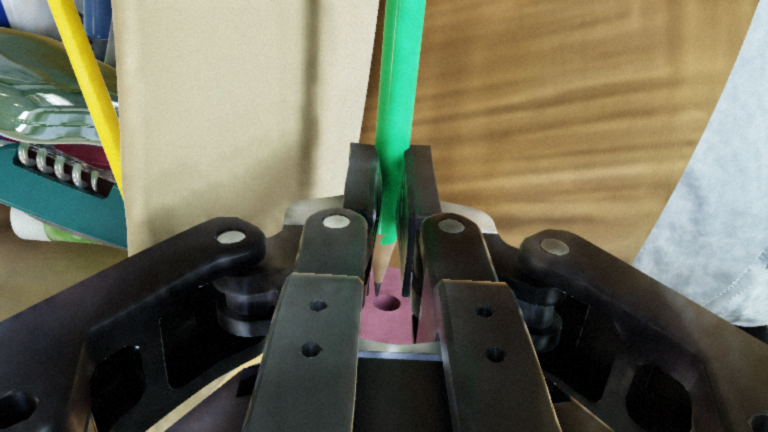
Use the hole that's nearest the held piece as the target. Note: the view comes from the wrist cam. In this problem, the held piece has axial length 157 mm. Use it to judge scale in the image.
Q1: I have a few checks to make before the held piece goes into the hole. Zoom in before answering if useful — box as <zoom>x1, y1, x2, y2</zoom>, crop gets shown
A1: <zoom>330, 220, 460, 350</zoom>
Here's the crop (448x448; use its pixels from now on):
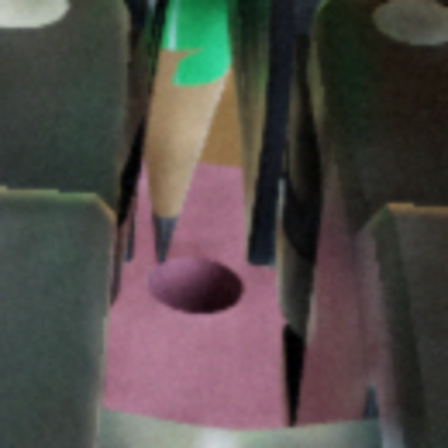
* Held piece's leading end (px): (160, 262)
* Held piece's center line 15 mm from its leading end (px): (173, 122)
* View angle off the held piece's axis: 50°
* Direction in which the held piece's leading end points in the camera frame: [-0.08, 0.84, 0.54]
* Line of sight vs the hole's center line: 55°
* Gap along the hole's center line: 2.0 mm
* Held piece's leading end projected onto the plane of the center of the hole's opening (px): (159, 281)
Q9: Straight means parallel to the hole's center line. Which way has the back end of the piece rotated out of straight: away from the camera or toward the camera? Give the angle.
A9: Toward the camera, 6°
